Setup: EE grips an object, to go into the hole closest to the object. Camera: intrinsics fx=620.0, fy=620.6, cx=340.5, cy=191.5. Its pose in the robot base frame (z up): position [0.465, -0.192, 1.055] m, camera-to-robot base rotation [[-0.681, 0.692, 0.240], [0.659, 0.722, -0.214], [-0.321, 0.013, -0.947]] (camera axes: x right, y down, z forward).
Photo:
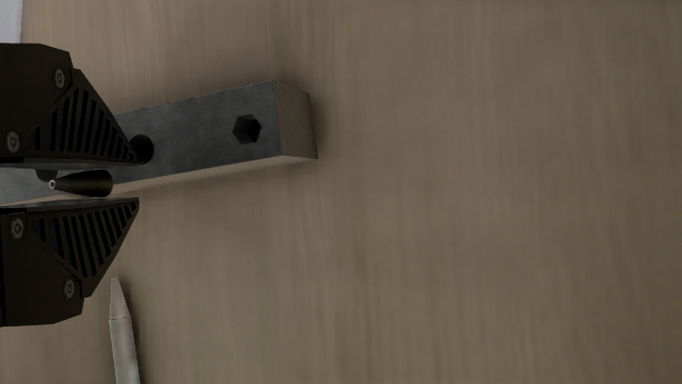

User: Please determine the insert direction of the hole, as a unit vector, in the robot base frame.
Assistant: [0.00, 0.00, -1.00]
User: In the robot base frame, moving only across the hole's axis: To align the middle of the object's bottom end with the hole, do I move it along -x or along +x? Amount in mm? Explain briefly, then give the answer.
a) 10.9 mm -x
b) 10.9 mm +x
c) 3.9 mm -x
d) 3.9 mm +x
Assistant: Move down in the image ≈ -12.0 mm, along [0.73, 0.69, 0.00]
Move farther from the camera ≈ -3.1 mm, along [0.69, -0.73, 0.00]
x: -12.0 × 0.73 + -3.1 × 0.69 = -10.9 mm
Answer: a
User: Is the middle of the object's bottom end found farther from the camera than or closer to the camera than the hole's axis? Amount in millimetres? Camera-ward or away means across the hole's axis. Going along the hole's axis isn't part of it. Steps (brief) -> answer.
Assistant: Leading end at (102, 183), hole at (140, 149)
Gap along the axis ≈ 15.4 mm
Pushed straight in, it lands at (132, 183)
Its miss has a component of 7.3 px farther from the camera
Scale that way ≈ 2.38 px/mm
Offset = 7.3 / 2.38 = 3.1 mm
Answer: Farther, 3.1 mm
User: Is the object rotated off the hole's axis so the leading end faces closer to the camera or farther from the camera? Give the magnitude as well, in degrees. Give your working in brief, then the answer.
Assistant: If it were straight, the object would be seen about 40° from end-on
It's seen about 45° from end-on
Its back end leans 45 - 40 = 5° farther from the camera, so its leading end points closer to the camera
Answer: Closer, 5°
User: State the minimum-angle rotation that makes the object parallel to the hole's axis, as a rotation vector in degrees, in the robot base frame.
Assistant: [-3, -4, 0]
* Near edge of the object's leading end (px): (113, 184)
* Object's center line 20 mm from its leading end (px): (52, 184)
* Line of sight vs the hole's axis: 37°
